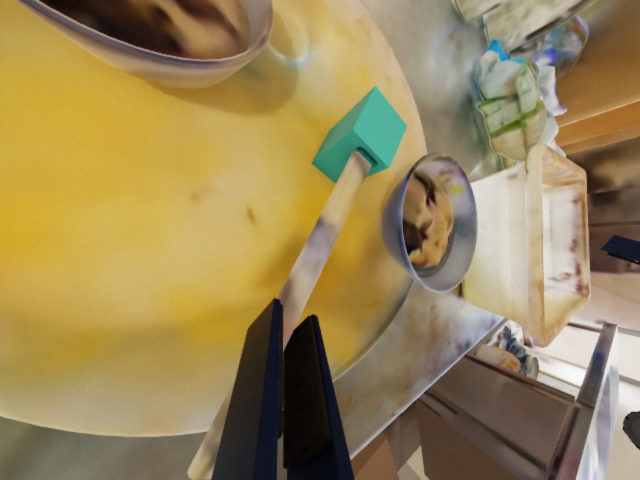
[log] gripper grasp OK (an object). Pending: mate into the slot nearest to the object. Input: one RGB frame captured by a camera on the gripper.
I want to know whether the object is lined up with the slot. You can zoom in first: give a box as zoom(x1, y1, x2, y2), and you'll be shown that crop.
zoom(300, 140, 410, 250)
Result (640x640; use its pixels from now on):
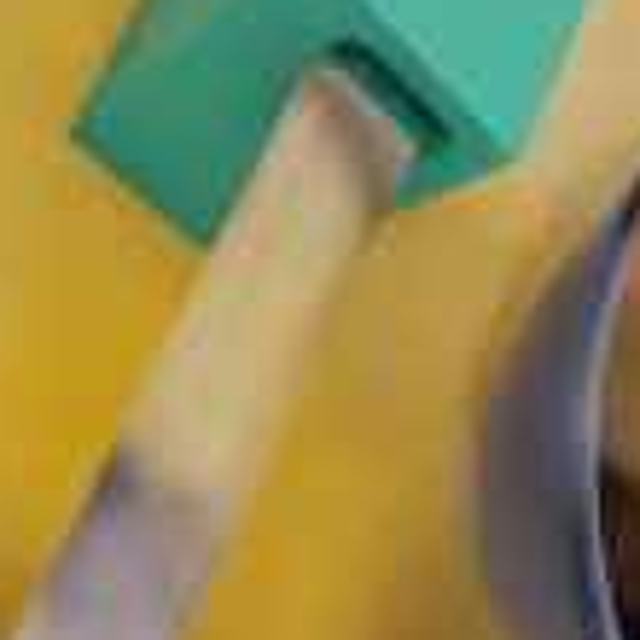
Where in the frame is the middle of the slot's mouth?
(383, 101)
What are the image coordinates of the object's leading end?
(359, 116)
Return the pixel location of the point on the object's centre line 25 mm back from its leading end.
(279, 277)
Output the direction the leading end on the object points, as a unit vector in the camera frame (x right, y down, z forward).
[0.43, -0.87, 0.24]
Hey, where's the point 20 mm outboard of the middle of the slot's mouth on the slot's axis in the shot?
(322, 230)
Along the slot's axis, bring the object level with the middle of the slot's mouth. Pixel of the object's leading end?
(365, 104)
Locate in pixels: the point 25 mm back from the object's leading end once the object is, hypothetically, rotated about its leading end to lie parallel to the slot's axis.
(281, 278)
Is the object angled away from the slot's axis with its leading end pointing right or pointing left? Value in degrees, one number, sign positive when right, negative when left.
1
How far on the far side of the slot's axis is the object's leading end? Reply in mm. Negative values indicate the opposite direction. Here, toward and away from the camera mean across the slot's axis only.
1.8
